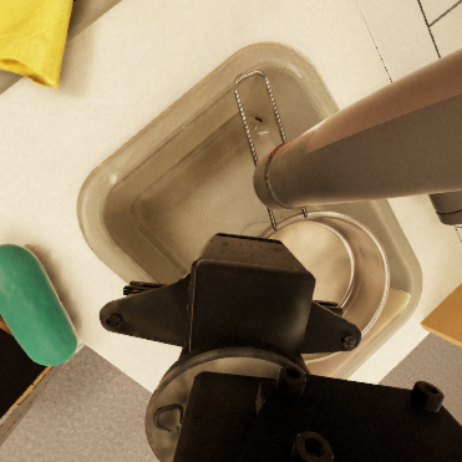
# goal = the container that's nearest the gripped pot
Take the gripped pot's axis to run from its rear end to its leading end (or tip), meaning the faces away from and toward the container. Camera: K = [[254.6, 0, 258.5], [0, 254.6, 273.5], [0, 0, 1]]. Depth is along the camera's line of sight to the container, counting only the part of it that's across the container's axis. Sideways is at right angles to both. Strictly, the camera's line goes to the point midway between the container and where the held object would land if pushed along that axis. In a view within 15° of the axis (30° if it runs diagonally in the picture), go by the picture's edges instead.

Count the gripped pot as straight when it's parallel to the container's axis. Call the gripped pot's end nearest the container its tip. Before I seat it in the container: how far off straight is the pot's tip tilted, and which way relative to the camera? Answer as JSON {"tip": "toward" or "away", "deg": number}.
{"tip": "away", "deg": 2}
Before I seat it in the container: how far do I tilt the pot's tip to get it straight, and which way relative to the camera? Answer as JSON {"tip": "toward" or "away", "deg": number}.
{"tip": "toward", "deg": 2}
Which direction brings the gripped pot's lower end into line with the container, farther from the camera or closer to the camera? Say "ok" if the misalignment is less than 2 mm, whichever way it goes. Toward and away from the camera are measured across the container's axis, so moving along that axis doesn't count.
closer
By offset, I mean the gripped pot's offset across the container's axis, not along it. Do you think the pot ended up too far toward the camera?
No
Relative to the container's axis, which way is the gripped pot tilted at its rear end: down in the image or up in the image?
down
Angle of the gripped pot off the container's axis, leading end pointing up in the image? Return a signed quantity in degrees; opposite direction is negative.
8
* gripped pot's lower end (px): [298, 278]
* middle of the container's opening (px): [291, 261]
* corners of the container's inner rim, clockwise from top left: [74, 211], [285, 38], [426, 293], [295, 417]
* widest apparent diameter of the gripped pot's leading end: 123 px
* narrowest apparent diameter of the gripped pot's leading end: 108 px
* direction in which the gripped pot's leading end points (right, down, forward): [-0.18, -0.33, 0.93]
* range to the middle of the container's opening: 18.8 cm
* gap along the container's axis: 12 mm
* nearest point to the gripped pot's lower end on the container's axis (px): [298, 265]
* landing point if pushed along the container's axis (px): [291, 274]
